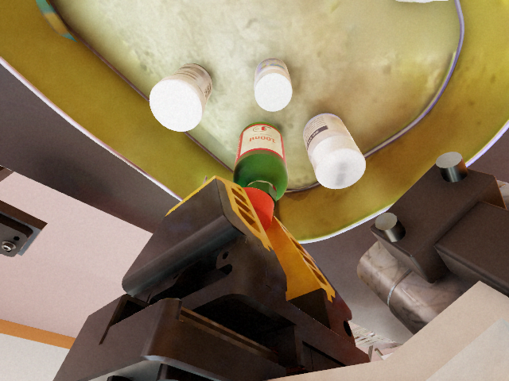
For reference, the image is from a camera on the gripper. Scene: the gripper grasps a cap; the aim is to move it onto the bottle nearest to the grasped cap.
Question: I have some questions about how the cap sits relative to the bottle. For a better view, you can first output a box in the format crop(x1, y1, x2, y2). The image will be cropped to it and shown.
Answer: crop(200, 140, 300, 240)
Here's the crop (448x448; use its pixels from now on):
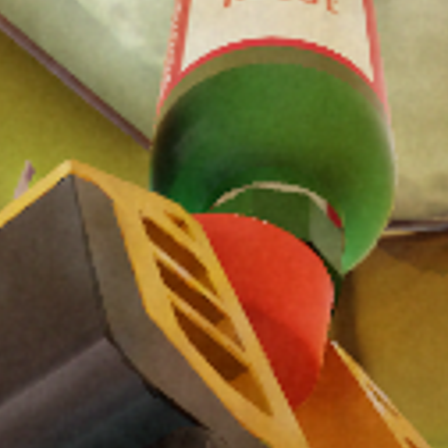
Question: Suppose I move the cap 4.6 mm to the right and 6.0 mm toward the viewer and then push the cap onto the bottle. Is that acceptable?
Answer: Not yet. That move goes the wrong way. Swing the cap's rear end 9 degrees to the right and 8 degrees toward the viewer, pivoting on its leading end. Shift the cap 4.6 mm to the right and 6.0 mm away from the viewer. Then guide it straight on.
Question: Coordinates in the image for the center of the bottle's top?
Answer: (266, 291)
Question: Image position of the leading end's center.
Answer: (234, 281)
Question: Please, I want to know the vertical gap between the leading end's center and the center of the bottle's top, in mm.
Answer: 4.8 mm
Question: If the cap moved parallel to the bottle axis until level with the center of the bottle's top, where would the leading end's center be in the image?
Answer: (235, 258)
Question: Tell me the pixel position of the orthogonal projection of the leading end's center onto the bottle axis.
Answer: (266, 314)
